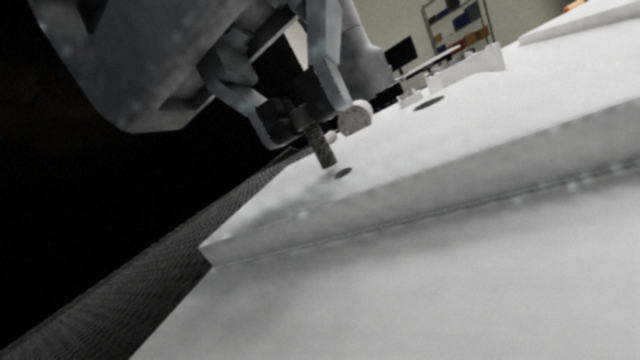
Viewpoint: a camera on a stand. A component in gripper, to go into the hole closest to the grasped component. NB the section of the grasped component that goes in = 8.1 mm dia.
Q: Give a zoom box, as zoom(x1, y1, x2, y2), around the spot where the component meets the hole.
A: zoom(270, 100, 380, 210)
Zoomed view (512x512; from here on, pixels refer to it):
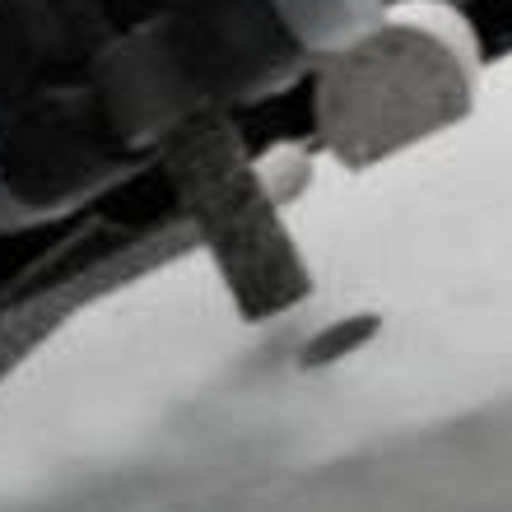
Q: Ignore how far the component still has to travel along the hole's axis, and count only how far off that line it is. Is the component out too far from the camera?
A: Yes
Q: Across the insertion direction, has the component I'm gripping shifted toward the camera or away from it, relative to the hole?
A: It has shifted away from the camera.
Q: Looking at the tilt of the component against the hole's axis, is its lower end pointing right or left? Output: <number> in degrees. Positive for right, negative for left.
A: -2
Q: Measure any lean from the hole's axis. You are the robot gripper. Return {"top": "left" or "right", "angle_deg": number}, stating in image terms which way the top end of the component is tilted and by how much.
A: {"top": "right", "angle_deg": 2}
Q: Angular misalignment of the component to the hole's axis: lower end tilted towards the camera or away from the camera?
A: Towards
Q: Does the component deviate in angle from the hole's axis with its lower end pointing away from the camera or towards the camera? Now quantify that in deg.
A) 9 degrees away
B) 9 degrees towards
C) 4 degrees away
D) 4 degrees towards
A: B
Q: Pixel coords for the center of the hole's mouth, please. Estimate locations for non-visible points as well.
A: [333, 341]
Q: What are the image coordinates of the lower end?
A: [280, 306]
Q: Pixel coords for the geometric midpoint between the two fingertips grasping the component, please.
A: [193, 145]
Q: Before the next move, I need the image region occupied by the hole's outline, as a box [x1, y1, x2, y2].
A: [288, 313, 379, 369]
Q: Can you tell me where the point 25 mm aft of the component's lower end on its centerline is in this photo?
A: [163, 73]
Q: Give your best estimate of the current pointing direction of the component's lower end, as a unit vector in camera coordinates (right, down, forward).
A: [0.46, 0.88, 0.12]
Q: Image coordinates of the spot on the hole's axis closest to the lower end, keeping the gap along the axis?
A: [320, 318]
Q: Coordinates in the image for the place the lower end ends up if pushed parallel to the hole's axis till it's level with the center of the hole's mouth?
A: [292, 326]
